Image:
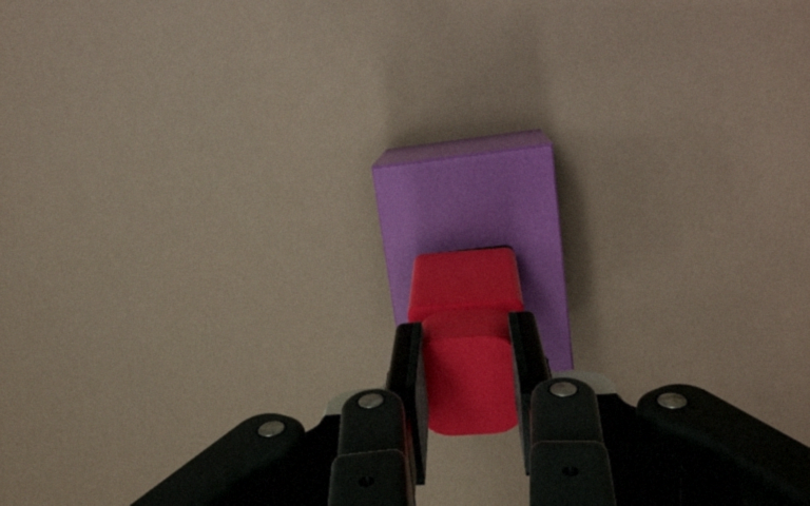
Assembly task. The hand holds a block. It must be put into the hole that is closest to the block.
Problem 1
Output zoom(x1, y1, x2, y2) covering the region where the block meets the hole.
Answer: zoom(350, 160, 630, 440)
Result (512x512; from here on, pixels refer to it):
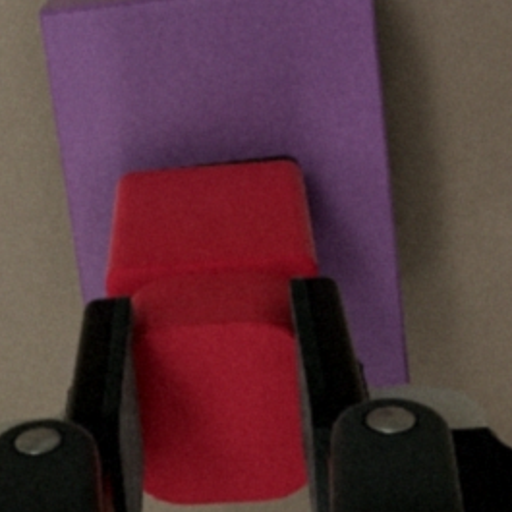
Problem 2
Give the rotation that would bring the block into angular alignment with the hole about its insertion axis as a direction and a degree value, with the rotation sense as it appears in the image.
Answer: anticlockwise 2 deg
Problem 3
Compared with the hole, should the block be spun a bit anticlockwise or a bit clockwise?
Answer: anticlockwise
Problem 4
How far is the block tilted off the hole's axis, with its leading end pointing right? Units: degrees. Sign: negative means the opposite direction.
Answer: -1
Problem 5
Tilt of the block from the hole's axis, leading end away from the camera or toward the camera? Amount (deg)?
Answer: toward, 6 degrees
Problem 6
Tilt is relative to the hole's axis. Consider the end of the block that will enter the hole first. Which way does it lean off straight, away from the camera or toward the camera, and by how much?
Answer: Toward the camera, 6°
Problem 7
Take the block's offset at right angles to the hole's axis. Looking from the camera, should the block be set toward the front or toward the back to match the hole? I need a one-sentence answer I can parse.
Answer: It should be set toward the back.
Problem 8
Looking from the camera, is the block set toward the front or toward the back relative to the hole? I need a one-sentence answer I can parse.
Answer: It is set toward the front.
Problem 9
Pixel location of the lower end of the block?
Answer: [214, 250]
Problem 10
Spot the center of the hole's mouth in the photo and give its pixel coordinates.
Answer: [218, 252]
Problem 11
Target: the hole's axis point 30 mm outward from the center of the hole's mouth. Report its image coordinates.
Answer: [217, 314]
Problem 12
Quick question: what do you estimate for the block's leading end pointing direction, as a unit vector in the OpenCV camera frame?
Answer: [0.07, -0.35, 0.94]
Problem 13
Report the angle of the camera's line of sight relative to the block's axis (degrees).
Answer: 24 degrees
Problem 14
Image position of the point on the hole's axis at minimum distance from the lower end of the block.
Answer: [218, 259]
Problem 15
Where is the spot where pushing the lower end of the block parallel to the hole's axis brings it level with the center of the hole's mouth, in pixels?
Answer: [215, 243]
